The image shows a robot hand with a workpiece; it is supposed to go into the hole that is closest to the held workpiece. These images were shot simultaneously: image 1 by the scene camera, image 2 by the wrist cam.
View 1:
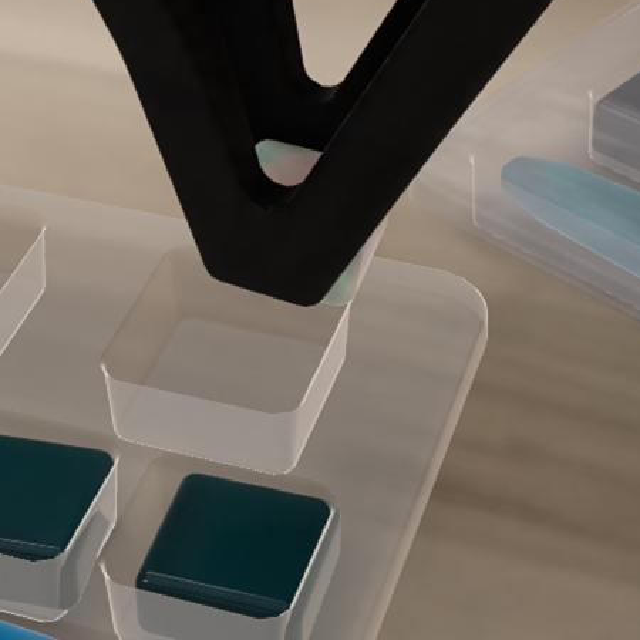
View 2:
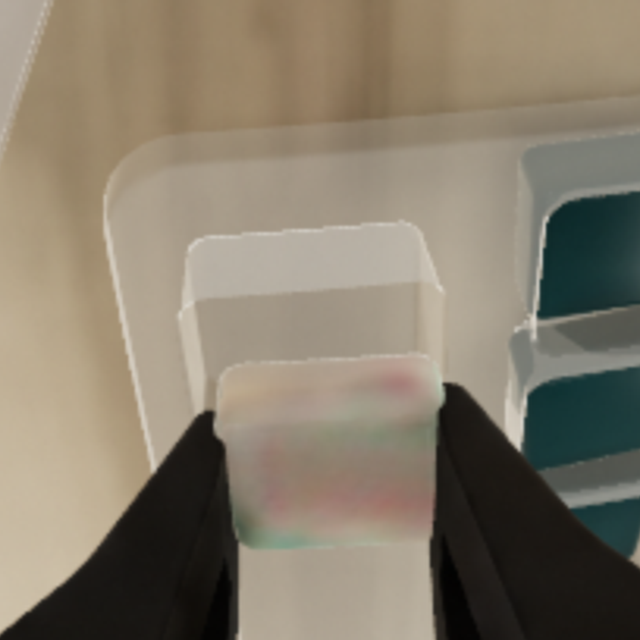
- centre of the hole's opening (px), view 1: (230, 324)
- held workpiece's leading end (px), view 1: (297, 253)
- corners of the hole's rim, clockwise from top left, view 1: (173, 242), (360, 279), (293, 417), (93, 372)
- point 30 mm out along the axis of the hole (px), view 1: (225, 137)
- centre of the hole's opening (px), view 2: (316, 379)
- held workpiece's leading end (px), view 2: (334, 420)
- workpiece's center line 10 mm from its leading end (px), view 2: (335, 492)
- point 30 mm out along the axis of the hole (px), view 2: (345, 599)
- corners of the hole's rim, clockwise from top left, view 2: (175, 302), (448, 280), (440, 441), (200, 462)
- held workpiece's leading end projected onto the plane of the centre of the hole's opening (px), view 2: (320, 319)
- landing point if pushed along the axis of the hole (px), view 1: (297, 342)

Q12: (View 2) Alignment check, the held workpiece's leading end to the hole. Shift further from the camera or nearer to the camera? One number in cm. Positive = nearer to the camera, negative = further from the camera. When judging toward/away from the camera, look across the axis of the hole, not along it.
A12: -0.95

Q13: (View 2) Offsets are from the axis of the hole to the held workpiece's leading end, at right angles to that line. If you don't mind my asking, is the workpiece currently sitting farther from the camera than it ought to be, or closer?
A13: closer

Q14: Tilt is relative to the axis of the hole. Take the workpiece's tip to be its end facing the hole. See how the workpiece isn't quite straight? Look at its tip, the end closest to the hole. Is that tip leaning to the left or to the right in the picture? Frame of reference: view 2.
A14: Right

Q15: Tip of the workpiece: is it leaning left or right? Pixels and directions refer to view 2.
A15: Right.

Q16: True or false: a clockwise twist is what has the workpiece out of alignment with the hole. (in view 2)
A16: False

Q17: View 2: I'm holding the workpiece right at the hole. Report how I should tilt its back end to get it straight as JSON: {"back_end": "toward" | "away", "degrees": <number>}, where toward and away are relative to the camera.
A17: {"back_end": "away", "degrees": 6}

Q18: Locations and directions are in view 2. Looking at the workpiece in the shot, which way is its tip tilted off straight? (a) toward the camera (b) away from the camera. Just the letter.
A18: b

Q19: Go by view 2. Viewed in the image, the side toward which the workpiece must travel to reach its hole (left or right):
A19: Left

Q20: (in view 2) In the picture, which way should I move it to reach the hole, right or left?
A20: left

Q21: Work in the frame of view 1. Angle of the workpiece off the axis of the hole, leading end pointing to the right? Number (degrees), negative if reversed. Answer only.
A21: -7
